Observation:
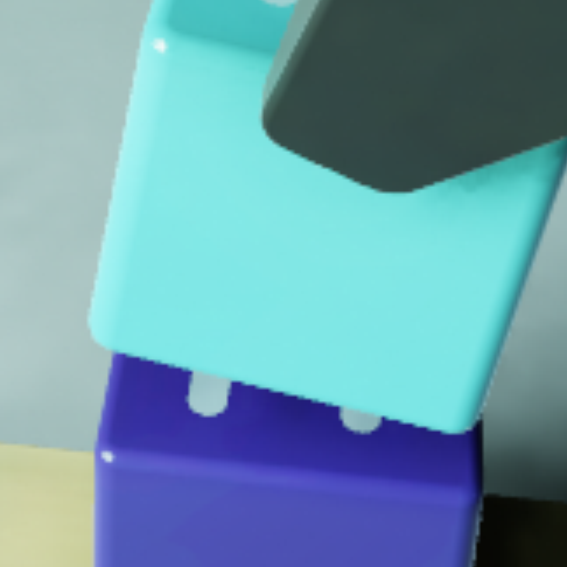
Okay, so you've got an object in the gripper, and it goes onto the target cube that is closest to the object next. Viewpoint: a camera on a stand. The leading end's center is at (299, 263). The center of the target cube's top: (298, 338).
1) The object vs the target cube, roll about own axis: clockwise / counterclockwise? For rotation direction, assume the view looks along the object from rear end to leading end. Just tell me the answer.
clockwise
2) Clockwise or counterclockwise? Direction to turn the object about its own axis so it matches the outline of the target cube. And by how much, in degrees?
counterclockwise, 3°
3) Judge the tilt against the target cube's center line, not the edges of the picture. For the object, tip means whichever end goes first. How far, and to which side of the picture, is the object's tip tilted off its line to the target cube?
8° to the left
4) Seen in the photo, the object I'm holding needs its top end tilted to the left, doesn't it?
Yes
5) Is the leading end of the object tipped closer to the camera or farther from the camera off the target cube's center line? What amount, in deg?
farther, 1°
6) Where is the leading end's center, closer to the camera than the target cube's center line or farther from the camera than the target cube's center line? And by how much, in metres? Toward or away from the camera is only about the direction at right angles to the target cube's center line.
farther, 0.0004 m
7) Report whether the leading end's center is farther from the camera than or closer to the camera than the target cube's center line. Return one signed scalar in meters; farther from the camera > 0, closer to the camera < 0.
+0.0004
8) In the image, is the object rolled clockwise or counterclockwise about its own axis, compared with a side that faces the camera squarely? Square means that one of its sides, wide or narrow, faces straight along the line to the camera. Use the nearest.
counterclockwise
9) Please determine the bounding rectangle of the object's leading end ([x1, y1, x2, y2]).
[80, 106, 490, 449]
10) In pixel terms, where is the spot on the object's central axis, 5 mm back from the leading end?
(311, 216)
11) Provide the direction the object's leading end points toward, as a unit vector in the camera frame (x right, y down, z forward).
[-0.14, 0.82, 0.55]
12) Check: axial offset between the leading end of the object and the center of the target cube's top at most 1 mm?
no
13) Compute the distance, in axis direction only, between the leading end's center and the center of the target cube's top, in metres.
0.0075 m
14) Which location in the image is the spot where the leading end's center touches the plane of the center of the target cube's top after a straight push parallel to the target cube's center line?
(293, 334)
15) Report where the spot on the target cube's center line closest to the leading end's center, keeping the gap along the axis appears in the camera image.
(303, 267)
